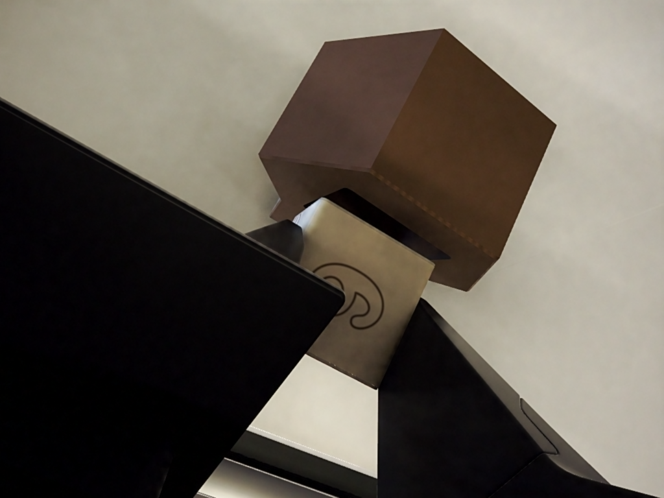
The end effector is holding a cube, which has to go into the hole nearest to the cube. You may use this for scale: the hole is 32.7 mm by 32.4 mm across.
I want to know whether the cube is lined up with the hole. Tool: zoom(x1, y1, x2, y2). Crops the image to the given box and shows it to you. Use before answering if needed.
zoom(240, 80, 520, 360)
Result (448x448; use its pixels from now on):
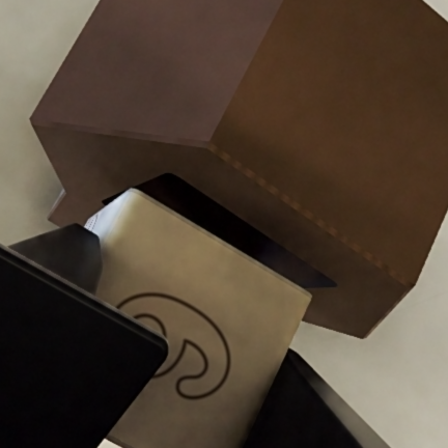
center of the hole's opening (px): (210, 240)
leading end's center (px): (190, 253)
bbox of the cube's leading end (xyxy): [87, 185, 317, 304]
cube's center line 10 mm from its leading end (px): (161, 311)
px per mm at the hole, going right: 6.1
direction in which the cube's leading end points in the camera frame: [0.45, -0.87, 0.20]
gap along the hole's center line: 6 mm
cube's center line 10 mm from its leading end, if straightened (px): (161, 310)
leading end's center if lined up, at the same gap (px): (195, 270)
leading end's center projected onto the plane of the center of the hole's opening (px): (206, 222)

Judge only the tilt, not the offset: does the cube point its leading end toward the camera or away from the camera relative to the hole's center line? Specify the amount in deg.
1 deg toward

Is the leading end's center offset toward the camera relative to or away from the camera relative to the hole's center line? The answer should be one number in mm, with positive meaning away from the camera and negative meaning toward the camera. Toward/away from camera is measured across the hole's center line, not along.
-8

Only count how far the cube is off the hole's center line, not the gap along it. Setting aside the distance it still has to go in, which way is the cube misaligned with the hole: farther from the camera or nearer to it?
Nearer

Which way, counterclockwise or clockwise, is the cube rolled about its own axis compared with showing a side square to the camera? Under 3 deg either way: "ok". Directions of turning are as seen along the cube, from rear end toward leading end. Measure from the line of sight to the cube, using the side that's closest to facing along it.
clockwise
